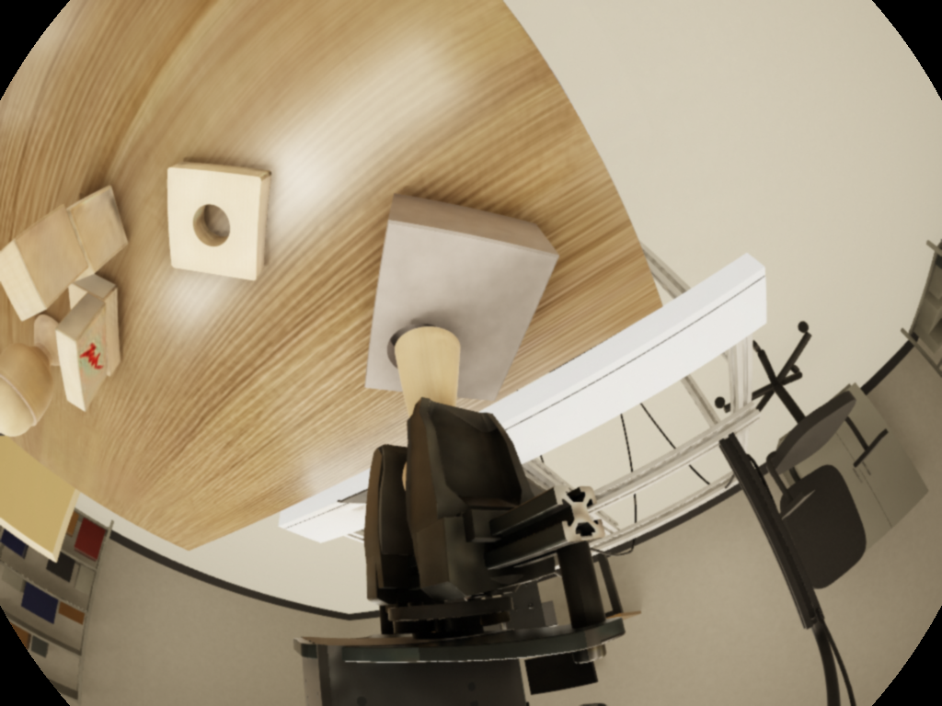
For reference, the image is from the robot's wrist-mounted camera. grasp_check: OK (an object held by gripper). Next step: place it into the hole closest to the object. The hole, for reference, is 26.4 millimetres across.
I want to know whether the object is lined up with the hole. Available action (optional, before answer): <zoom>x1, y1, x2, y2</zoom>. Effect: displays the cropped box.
<zoom>350, 250, 490, 390</zoom>
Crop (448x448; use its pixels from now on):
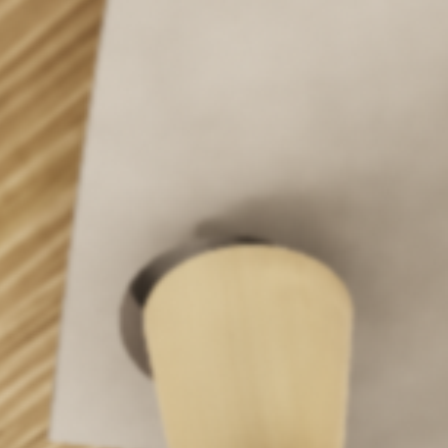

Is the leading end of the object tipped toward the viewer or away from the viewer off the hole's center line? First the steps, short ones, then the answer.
If it were straight, the object would be seen about 40° from end-on
It's seen about 49° from end-on
Its back end leans 49 - 40 = 9° away from the viewer, so its leading end points toward the viewer
So: Toward

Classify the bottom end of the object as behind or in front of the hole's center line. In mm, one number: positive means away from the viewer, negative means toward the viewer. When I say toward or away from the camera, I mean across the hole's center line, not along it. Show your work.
Leading end at (248, 318), hole at (227, 323)
Gap along the axis ≈ 4.7 mm
Pushed straight in, it lands at (246, 292)
Its miss has a component of 30.6 px toward the viewer
Scale that way ≈ 6.44 px/mm
Offset = 30.6 / 6.44 = 4.8 mm
So: -4.8
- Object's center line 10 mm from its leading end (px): (252, 386)
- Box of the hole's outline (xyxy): [119, 235, 334, 402]
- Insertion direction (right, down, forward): [-0.12, -0.65, 0.75]
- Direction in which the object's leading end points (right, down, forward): [-0.12, -0.76, 0.64]
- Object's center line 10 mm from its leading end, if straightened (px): (251, 377)
